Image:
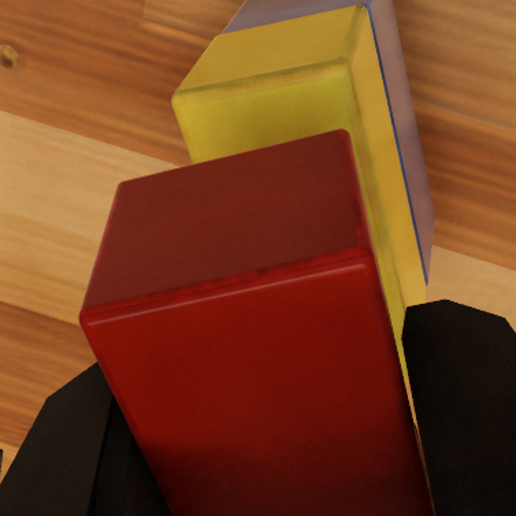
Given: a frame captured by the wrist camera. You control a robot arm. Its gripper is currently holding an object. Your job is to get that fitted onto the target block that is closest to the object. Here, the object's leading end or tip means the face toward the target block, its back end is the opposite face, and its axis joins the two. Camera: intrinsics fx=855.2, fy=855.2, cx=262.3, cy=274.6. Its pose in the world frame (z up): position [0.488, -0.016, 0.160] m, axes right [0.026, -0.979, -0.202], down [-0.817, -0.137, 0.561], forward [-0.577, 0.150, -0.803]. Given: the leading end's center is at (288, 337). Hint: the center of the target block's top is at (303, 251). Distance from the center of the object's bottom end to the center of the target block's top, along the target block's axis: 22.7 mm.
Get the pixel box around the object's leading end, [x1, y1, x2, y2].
[114, 122, 425, 496]

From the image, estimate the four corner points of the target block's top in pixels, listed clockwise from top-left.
(164, 97), (347, 61), (422, 383), (269, 394)

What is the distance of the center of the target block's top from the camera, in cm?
14.0 cm

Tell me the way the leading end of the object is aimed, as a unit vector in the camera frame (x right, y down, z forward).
[0.00, -0.56, 0.83]

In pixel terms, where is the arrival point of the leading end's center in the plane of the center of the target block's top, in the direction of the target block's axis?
(312, 251)

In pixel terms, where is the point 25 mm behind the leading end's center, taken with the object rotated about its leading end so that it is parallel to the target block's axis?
(250, 468)

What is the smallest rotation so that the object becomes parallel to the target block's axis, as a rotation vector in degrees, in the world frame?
[-12, -1, 0]

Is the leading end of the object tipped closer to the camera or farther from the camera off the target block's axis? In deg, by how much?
Farther, 3°

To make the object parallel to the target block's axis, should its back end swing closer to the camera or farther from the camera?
Farther

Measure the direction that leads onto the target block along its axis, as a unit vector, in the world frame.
[0.00, 0.00, -1.00]

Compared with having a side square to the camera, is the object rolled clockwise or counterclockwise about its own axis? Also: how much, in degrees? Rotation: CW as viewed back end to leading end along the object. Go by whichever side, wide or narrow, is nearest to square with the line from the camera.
Counterclockwise, 12°

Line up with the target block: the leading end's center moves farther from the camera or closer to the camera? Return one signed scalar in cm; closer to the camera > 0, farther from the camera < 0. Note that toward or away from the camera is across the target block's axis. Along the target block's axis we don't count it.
-0.05

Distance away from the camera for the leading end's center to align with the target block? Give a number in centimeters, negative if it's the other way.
0.05

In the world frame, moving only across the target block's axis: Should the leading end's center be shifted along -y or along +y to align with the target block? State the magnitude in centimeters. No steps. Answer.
+y, 0.16 cm

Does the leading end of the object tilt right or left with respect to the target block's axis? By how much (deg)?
Left, 11°

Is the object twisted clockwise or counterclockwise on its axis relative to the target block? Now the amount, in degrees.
Clockwise, 1°

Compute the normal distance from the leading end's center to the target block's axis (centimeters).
0.16 cm
